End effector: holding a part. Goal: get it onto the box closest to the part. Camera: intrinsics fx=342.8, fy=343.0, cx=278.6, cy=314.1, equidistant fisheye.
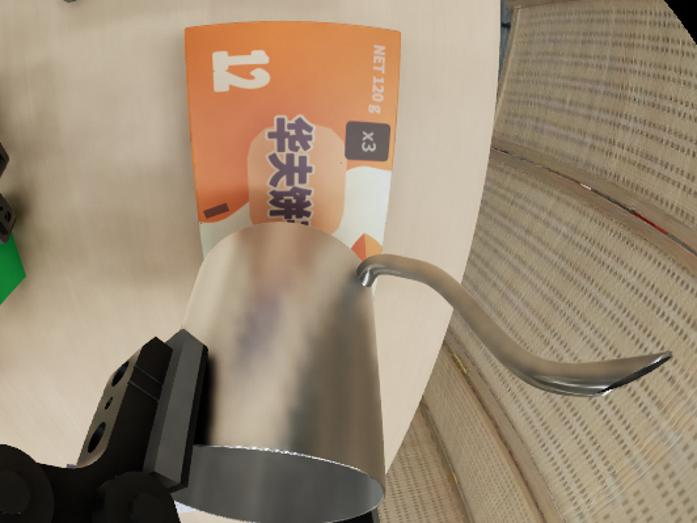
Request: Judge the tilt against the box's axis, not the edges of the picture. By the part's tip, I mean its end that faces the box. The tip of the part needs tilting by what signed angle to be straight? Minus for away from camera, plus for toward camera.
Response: -5°
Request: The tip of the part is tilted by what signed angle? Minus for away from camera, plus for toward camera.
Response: +5°
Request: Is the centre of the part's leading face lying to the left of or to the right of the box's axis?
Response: Left
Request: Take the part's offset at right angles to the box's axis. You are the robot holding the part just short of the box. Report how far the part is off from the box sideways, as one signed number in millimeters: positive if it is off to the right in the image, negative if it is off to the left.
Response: -8 mm
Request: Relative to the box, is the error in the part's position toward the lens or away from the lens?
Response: Toward the lens
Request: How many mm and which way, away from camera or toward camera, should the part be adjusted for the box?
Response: 2 mm away from the camera.
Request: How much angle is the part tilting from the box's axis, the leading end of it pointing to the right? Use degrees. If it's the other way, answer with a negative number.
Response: +10
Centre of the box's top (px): (295, 268)
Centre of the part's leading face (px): (283, 299)
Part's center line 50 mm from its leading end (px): (271, 403)
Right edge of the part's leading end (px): (371, 292)
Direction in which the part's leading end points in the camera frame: [0.08, -0.67, 0.74]
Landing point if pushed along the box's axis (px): (278, 268)
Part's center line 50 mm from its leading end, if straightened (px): (297, 392)
